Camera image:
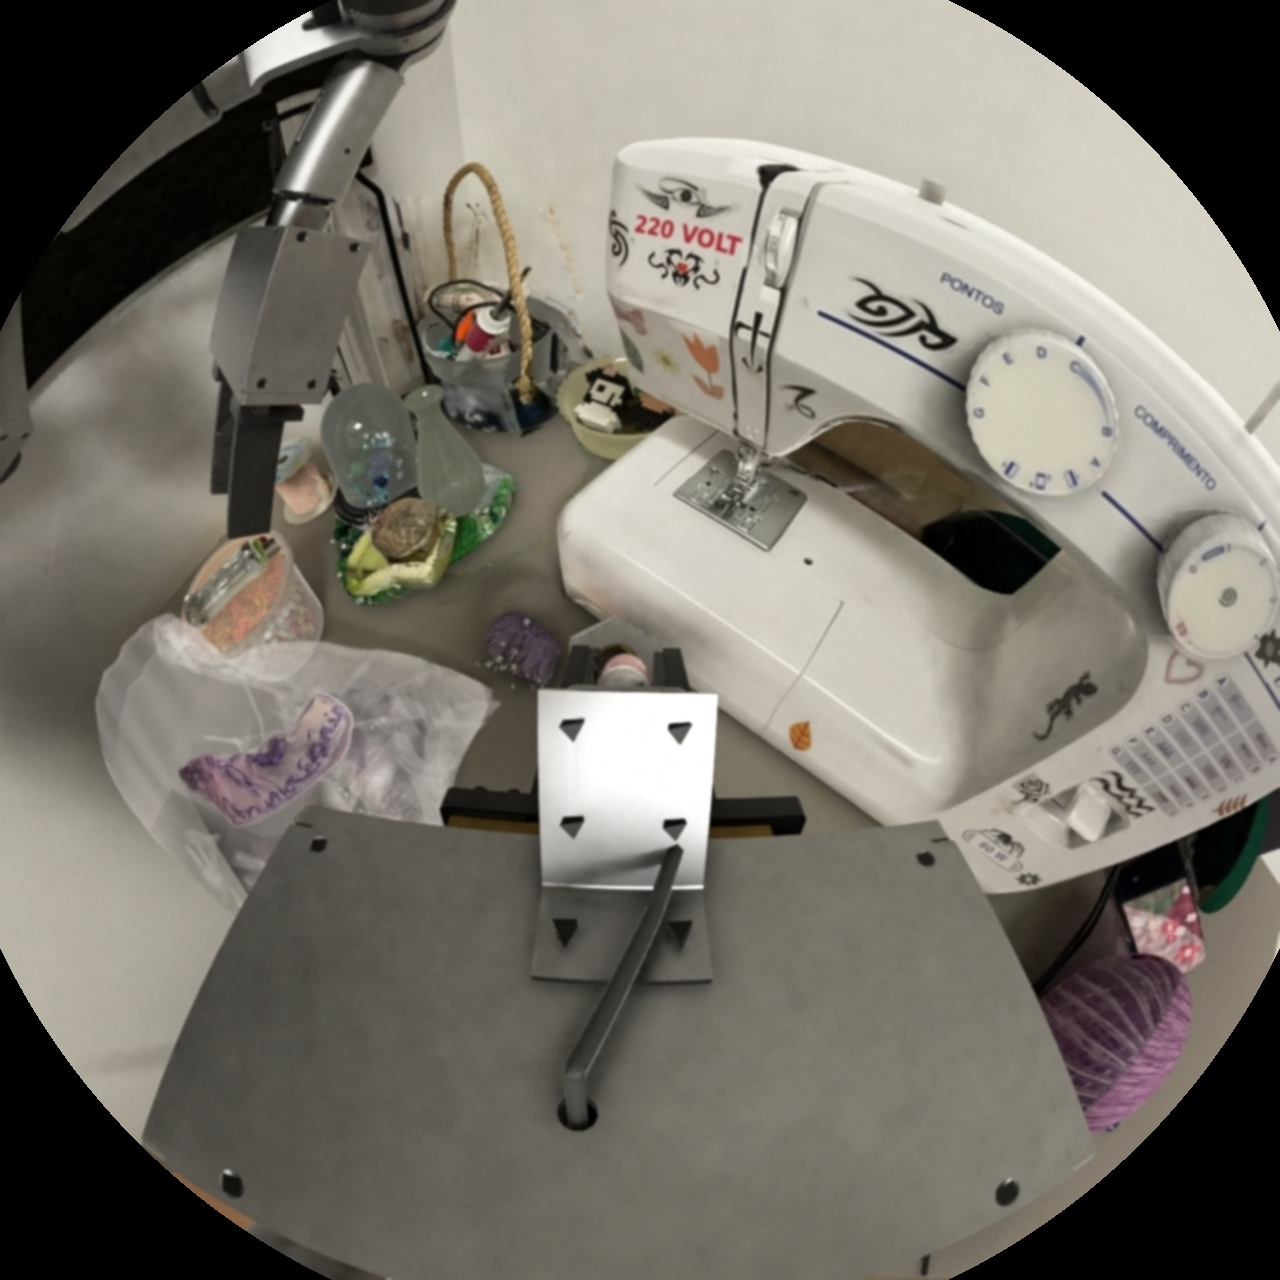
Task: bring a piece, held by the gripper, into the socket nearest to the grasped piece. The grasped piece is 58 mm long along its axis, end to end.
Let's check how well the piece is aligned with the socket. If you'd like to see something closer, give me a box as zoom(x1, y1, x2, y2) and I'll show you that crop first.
zoom(580, 620, 680, 720)
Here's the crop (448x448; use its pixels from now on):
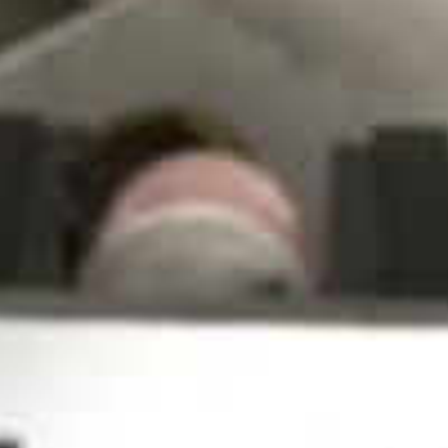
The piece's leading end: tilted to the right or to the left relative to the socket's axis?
Right
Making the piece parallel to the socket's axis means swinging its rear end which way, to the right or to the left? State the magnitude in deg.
8 deg right
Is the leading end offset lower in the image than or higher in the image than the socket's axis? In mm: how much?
2 mm lower
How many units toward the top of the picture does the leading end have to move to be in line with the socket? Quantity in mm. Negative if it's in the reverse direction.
2
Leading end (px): (198, 256)
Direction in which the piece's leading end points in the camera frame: [-0.03, -0.04, 1.00]
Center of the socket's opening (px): (161, 217)
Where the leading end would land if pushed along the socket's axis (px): (162, 230)
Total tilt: 8 deg
